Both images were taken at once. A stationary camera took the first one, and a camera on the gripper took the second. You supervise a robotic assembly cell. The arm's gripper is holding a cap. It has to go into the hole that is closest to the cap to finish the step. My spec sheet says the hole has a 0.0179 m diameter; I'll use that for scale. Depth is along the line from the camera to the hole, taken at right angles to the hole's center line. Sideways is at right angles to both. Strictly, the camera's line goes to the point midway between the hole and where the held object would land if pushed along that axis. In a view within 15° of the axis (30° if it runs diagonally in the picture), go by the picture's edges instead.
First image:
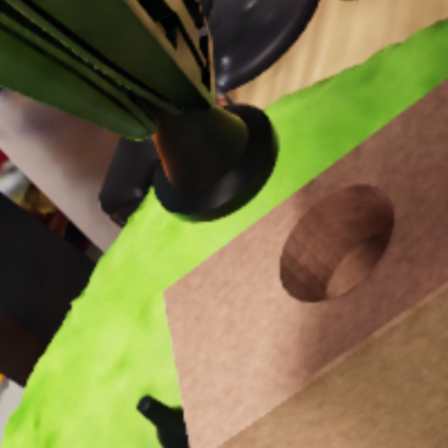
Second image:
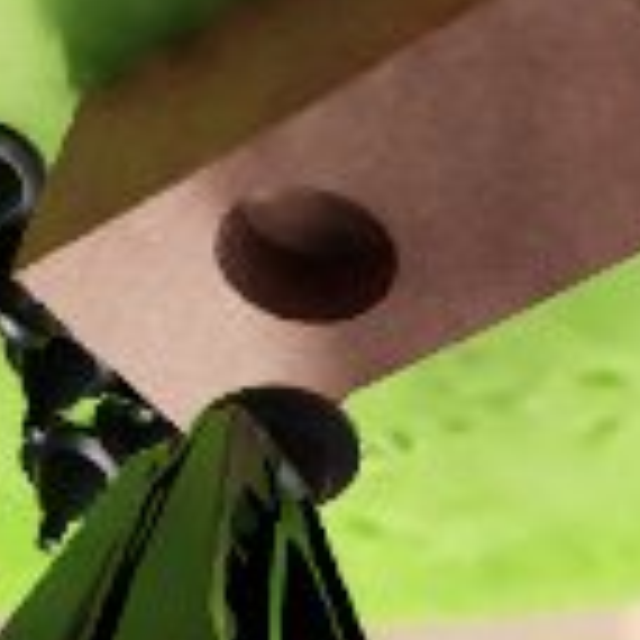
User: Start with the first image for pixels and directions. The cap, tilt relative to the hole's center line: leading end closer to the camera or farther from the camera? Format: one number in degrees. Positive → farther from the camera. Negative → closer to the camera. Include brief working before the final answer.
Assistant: If it were straight, the cap would be seen about 58° from end-on
It's seen about 51° from end-on
Its back end leans 58 - 51 = 7° closer to the camera, so its leading end points farther from the camera
Answer: 7
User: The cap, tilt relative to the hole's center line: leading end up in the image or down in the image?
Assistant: down
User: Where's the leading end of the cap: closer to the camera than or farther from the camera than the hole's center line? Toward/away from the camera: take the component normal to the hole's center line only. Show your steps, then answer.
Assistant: The first image: leading end at (223, 171), hole at (335, 242)
The second image: leading end at (272, 438), hole at (305, 257)
Let g be the gap along the axis, d the offset away from the first image's camera, and s the offset downward in the first image
s ≈ 3.0 mm
In the first image it looks 14.9 mm out along the axis: 0.78 g + 0.62 d - 0.01 s = 14.9
In the second image it looks 0.7 mm across the axis (right is positive): -0.91 d - 0.41 s = 0.7
Solving: g = 20.8 mm, d = -2.1 mm
Answer: closer
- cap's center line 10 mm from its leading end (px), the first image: (176, 117)
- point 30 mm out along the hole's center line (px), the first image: (182, 97)
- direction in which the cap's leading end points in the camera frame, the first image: [0.47, 0.55, 0.69]
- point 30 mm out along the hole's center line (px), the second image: (253, 488)
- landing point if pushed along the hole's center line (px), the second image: (306, 284)
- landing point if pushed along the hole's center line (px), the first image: (326, 266)
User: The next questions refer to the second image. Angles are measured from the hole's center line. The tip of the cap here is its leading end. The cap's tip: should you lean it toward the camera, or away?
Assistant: toward
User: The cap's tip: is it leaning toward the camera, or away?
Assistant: away
